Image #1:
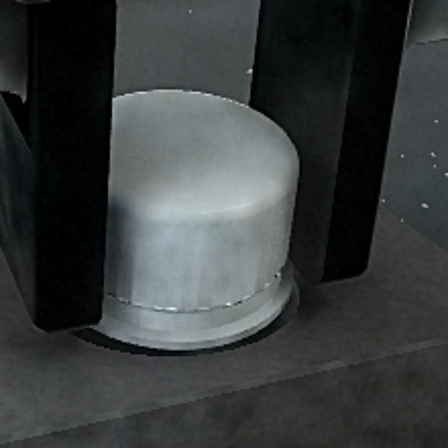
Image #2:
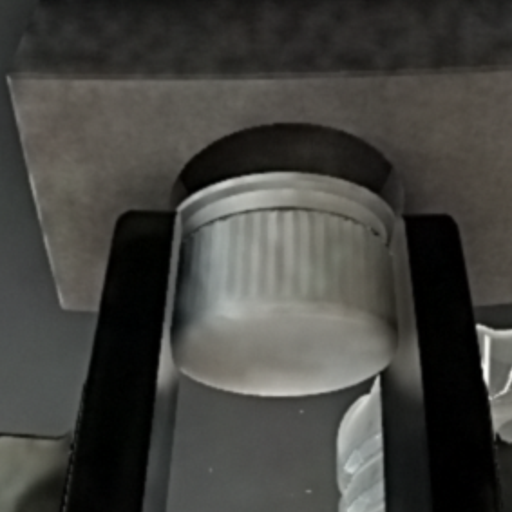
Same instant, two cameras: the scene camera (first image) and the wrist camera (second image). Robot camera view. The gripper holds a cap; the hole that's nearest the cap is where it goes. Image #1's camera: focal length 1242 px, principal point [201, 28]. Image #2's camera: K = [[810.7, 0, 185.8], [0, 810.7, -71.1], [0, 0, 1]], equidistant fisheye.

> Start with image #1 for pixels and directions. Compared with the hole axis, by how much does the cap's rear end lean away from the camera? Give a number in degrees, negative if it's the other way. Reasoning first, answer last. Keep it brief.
Leading end at [170, 270]
10 mm back along its center line: [176, 195]
If it were straight, that would be at [170, 186]
The difference has a component of 7.1 px towards the camera
At about 3.49 px/mm, that's 7.1 / 3.49 = 2.0 mm
Its rear end leans asin(2.0 / 10) = 12° that way, so its leading end points away from the camera
=> -12
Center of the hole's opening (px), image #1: [172, 291]
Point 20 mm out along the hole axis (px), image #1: [173, 123]
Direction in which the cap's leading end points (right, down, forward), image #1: [-0.08, 0.89, 0.44]
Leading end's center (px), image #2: [282, 234]
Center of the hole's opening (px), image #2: [286, 213]
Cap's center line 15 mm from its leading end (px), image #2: [281, 348]
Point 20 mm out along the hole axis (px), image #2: [289, 345]
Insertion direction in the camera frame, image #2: [0.08, -0.42, 0.91]
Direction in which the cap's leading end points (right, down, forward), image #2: [0.08, -0.60, 0.80]
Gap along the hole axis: 3.0 mm
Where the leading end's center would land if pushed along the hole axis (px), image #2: [282, 217]
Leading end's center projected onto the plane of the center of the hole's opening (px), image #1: [170, 294]
